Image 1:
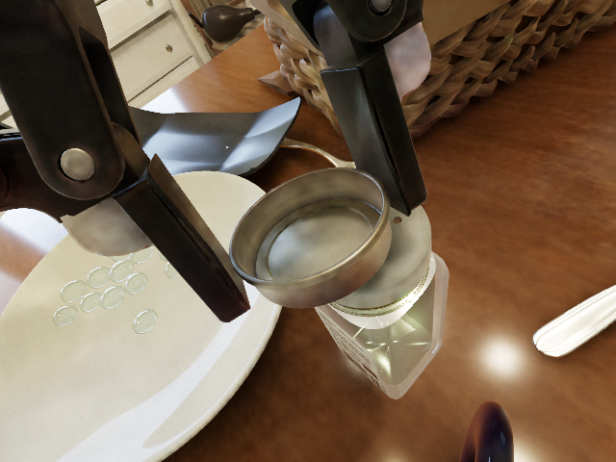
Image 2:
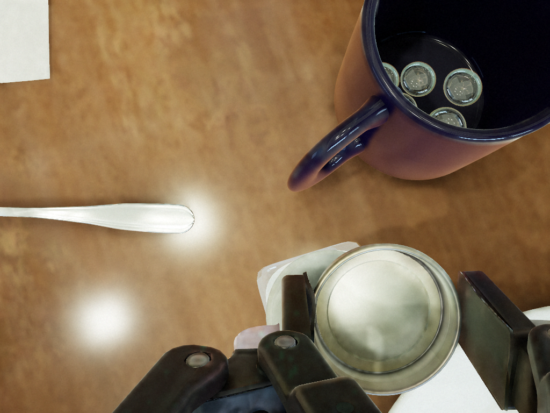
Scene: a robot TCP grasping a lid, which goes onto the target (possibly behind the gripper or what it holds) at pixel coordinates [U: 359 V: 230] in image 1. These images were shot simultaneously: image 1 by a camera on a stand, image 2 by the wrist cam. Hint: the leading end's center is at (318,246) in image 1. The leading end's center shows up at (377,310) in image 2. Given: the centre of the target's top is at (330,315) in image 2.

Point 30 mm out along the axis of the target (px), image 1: (338,152)
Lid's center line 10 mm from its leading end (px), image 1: (305,220)
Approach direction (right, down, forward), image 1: [0.28, 0.60, 0.75]
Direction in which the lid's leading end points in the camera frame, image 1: [0.36, 0.71, 0.61]
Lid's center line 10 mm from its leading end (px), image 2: (384,319)
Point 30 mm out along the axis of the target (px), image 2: (342,325)
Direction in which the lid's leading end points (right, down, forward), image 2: [-0.01, -0.10, 0.99]
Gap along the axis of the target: 5.8 mm
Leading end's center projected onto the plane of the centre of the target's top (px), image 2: (374,308)
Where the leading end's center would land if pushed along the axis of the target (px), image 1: (323,257)
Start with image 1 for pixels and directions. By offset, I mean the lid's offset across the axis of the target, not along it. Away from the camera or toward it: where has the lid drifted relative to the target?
Toward it
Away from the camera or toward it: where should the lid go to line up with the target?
Away from it
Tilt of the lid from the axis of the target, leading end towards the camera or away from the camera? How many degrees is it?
11° towards
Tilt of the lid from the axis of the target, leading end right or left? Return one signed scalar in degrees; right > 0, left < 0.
+3
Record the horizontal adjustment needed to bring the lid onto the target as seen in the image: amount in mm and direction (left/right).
12.6 mm right
